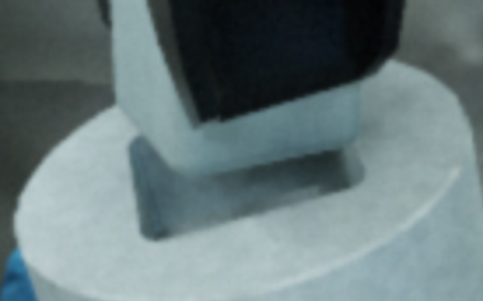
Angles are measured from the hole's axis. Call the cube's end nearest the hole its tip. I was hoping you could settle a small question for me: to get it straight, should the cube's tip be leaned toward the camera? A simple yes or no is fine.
No
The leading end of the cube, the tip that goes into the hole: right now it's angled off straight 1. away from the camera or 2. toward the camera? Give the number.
2
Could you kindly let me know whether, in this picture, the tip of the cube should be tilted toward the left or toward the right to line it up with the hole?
The tip should be tilted toward the right.
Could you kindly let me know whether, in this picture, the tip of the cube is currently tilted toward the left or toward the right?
The tip is tilted toward the left.
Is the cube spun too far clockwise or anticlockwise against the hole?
anticlockwise
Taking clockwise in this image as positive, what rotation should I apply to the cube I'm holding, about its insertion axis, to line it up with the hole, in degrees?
+14.9°
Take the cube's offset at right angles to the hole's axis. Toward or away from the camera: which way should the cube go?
Toward the camera
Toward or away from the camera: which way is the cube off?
Away from the camera
